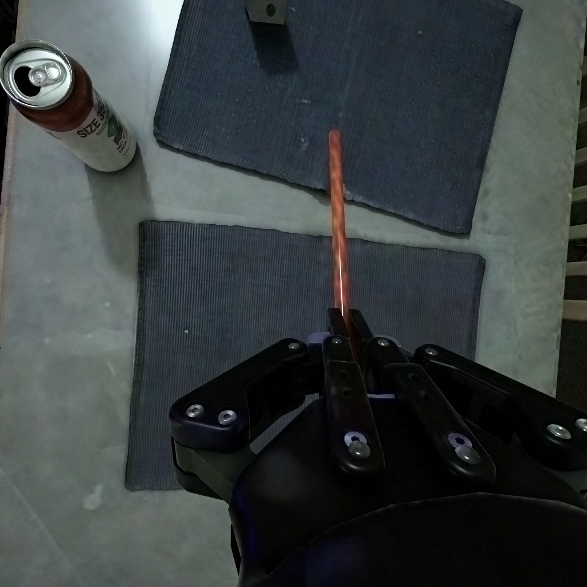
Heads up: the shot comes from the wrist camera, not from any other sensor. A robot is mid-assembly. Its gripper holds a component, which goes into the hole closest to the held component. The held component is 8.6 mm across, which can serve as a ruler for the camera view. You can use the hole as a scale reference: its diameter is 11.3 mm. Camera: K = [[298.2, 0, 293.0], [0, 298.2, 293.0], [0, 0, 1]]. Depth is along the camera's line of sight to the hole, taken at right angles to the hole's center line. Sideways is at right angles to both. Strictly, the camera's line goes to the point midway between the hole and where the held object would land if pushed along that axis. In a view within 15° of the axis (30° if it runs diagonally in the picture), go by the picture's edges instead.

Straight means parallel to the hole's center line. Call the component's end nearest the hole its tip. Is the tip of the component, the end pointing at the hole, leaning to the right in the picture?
Yes

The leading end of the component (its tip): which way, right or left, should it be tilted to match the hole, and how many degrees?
Left, 13.8°

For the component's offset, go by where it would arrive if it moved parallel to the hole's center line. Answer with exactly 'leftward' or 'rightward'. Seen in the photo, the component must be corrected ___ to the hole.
leftward

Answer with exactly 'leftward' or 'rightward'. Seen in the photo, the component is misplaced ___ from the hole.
rightward

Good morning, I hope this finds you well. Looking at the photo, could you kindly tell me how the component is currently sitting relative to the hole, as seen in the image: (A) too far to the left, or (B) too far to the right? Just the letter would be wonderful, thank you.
B
